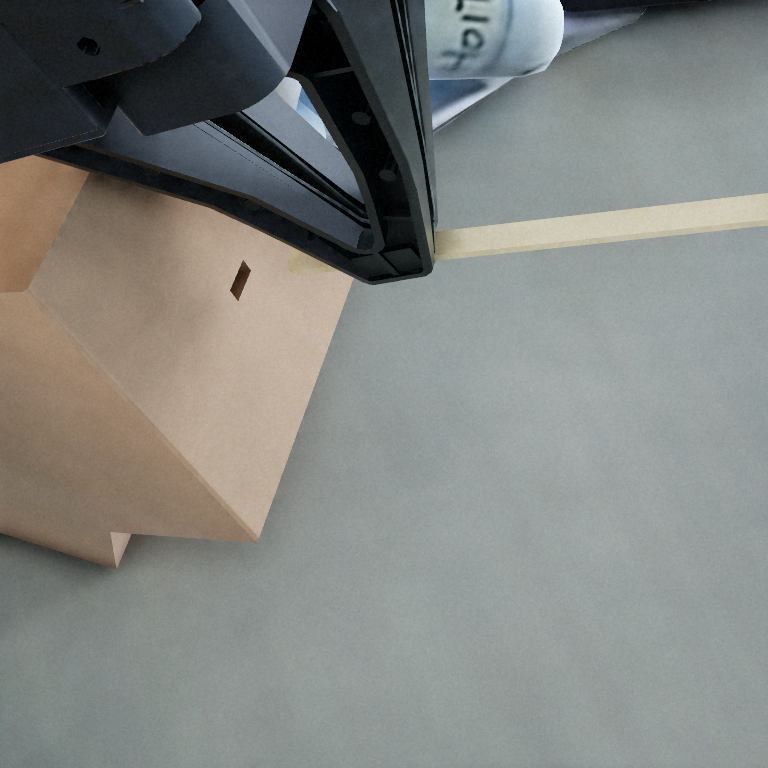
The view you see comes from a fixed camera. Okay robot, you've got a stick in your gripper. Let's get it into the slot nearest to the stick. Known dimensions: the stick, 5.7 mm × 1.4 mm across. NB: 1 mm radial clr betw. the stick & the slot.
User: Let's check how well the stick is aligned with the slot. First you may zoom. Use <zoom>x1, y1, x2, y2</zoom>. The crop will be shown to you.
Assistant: <zoom>230, 190, 360, 320</zoom>
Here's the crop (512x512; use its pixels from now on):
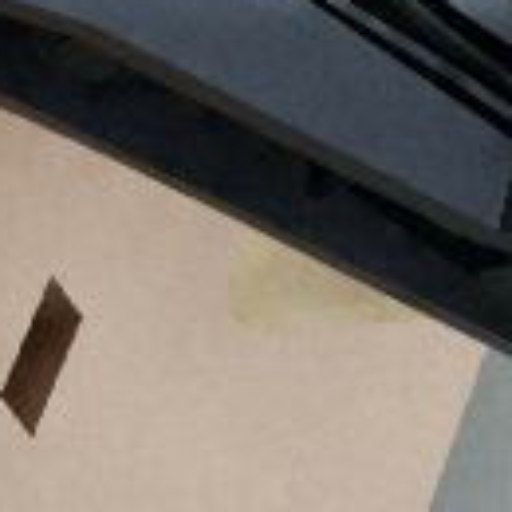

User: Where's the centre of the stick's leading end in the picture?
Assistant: (232, 285)

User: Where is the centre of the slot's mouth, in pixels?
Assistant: (41, 356)

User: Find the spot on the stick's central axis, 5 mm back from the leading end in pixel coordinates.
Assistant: (325, 274)

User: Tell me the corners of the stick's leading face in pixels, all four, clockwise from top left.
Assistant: (238, 237), (250, 256), (227, 333), (214, 314)

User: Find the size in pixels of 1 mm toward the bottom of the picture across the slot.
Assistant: 20.5

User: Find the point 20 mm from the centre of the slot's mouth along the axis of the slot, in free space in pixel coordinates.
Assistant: (395, 340)

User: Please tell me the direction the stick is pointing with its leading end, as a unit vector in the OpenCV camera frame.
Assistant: [-0.91, 0.06, 0.41]

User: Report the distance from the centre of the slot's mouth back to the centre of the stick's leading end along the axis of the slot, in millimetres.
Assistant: 11.1 mm

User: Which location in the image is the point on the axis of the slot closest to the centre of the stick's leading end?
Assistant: (234, 347)

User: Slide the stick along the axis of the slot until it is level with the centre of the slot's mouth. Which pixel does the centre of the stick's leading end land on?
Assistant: (40, 294)

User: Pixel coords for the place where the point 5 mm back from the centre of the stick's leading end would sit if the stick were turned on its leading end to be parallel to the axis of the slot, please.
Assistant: (322, 280)
